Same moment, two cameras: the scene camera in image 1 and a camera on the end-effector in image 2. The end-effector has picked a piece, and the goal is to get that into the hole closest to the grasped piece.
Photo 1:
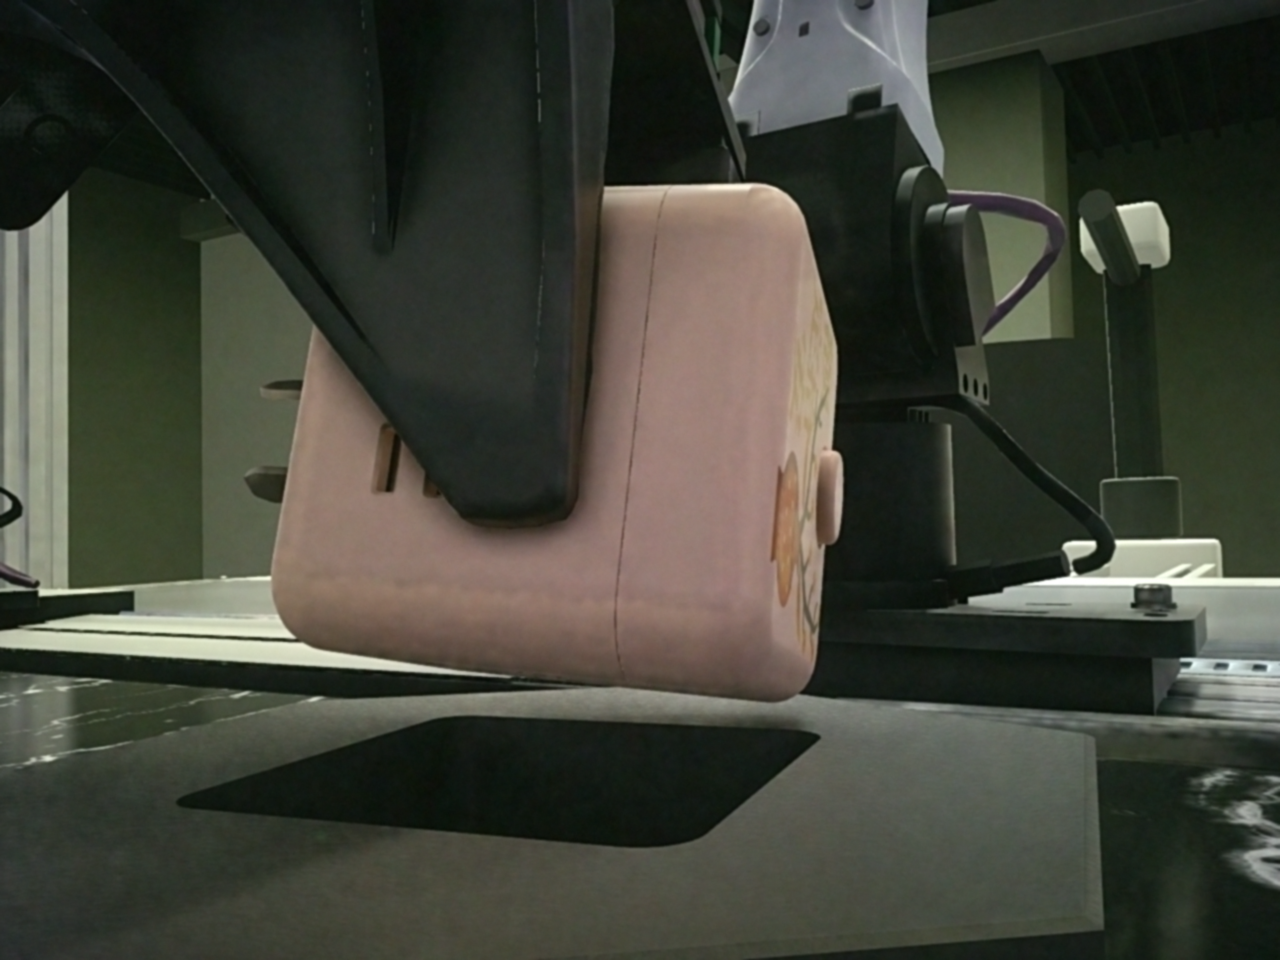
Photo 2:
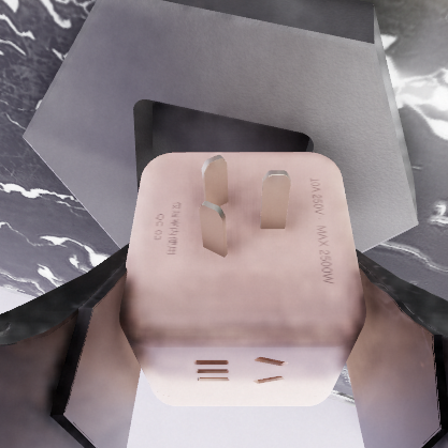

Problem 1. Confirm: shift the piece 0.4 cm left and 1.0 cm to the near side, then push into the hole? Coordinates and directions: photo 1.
No. Swing the piece's back end 8° left and 8° to the near side, pivoting on its leading end. Roll it 7° clockwise, as seen from its back end. Then make that move, and slide it straight in.
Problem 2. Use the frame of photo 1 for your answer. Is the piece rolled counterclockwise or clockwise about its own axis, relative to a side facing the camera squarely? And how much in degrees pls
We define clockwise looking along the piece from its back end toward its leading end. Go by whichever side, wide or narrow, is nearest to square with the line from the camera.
Clockwise, 19°
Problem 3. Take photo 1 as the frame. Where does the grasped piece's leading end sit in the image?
(565, 678)
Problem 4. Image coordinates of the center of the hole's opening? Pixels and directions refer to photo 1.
(532, 763)
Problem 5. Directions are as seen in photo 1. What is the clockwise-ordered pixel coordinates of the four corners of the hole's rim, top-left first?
(152, 805), (448, 714), (829, 731), (683, 852)
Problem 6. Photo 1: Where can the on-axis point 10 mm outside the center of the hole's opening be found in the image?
(531, 679)
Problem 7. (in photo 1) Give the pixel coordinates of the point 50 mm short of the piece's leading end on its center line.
(608, 312)
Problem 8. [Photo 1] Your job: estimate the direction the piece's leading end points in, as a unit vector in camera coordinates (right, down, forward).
[-0.11, 0.97, -0.20]
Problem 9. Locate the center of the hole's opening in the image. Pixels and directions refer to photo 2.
(216, 180)
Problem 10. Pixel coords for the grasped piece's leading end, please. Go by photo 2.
(241, 204)
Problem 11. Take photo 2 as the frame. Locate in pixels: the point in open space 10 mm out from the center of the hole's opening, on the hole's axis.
(209, 201)
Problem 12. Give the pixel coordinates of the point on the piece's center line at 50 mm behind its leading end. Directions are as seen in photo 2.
(241, 351)
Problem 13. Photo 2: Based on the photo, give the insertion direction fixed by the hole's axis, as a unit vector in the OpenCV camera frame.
[0.19, -0.69, 0.69]
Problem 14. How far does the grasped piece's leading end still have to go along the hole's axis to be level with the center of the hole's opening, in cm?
0.9 cm
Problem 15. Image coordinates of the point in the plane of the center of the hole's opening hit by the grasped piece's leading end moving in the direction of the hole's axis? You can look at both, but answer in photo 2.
(245, 186)
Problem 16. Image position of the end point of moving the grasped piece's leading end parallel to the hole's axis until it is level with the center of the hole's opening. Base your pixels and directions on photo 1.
(567, 746)
